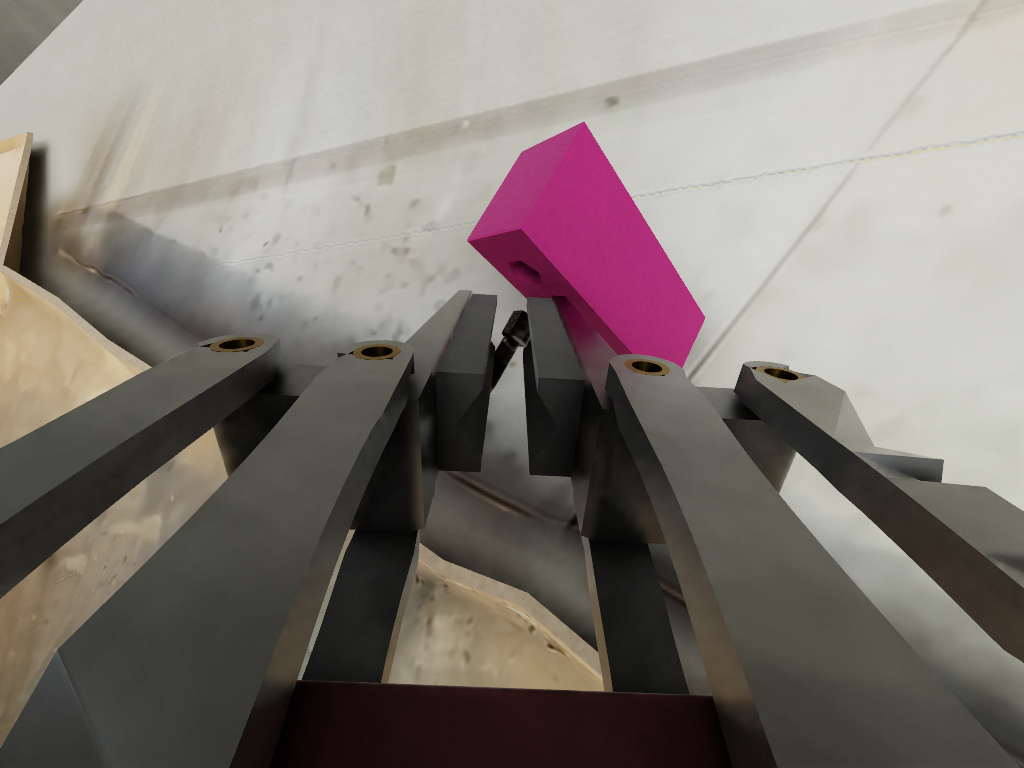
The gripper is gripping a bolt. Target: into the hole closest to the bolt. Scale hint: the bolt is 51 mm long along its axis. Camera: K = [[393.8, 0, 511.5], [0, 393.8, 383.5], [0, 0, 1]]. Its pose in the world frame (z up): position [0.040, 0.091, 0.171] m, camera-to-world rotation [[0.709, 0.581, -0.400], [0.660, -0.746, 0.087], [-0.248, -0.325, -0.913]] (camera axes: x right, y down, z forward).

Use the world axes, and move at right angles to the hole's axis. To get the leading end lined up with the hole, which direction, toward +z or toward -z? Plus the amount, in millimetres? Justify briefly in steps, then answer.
Move to the right ≈ -7.0 mm, along [0.87, 0.21, -0.45]
Move further from the camera ≈ -1.4 mm, along [-0.44, -0.11, -0.89]
z: -7.0 × -0.45 + -1.4 × -0.89 = 4.4 mm
Answer: +z, 4.4 mm
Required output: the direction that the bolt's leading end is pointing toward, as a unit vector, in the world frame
[-0.26, 0.96, -0.05]
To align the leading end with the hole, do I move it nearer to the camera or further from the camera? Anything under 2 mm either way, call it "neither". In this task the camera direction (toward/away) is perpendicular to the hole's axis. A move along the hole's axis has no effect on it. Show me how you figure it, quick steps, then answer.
Leading end at (526, 317), hole at (525, 273)
Gap along the axis ≈ 12.2 mm
Pushed straight in, it lands at (543, 286)
Its miss has a component of 1.9 px further from the camera
Scale that way ≈ 1.35 px/mm
Offset = 1.9 / 1.35 = 1.4 mm
Answer: neither
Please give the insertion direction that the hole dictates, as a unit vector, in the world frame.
[-0.24, 0.97, 0.00]
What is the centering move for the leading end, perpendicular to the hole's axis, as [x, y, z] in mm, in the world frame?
[-5.5, -1.3, 4.4]
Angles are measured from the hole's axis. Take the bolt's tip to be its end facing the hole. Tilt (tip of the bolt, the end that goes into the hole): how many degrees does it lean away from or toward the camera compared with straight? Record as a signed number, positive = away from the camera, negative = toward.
3°
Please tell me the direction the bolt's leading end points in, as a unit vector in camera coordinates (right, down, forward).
[0.46, -0.86, 0.23]
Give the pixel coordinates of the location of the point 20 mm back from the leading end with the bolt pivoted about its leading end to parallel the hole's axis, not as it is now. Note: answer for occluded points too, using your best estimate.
(495, 371)
